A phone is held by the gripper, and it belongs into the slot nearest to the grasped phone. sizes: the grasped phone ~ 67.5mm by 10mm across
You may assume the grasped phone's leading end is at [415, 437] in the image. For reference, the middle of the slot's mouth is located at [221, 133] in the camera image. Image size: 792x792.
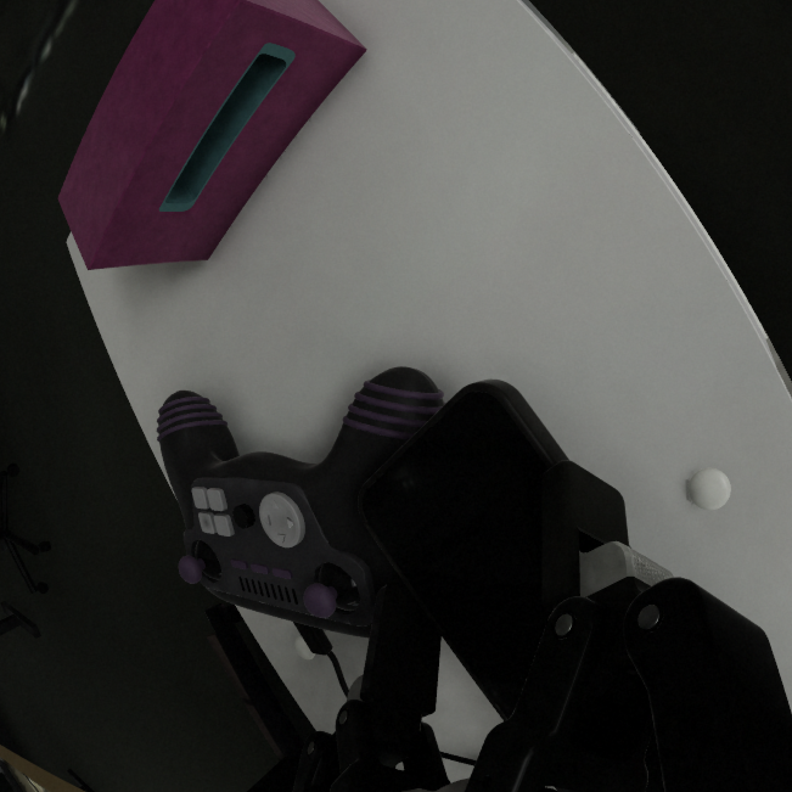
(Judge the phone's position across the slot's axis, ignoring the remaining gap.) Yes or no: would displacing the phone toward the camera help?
No
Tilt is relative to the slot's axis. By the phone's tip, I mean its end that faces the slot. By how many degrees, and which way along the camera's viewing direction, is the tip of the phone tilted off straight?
5° away from the camera
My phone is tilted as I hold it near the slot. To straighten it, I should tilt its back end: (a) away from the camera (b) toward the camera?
a
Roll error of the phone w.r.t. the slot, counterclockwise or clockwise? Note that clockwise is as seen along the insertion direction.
counterclockwise
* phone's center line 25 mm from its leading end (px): [466, 509]
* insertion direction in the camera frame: [-0.56, -0.83, 0.03]
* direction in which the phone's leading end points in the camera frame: [-0.57, -0.81, 0.11]
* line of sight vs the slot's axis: 48°
